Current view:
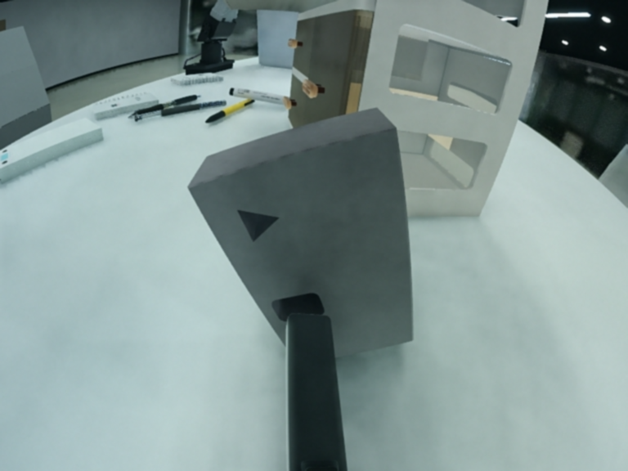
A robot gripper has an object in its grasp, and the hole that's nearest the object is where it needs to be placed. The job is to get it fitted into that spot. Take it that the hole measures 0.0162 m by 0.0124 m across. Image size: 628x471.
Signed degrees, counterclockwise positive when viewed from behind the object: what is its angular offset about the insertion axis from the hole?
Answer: -23
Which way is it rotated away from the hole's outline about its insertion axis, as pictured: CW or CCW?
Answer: CW
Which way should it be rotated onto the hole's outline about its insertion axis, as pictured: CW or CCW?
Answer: CCW
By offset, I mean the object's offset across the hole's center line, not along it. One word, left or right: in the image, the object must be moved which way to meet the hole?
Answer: left
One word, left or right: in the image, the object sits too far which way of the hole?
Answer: right
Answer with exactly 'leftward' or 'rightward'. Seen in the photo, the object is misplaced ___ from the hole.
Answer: rightward
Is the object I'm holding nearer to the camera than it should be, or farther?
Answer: It's nearer than it should be.
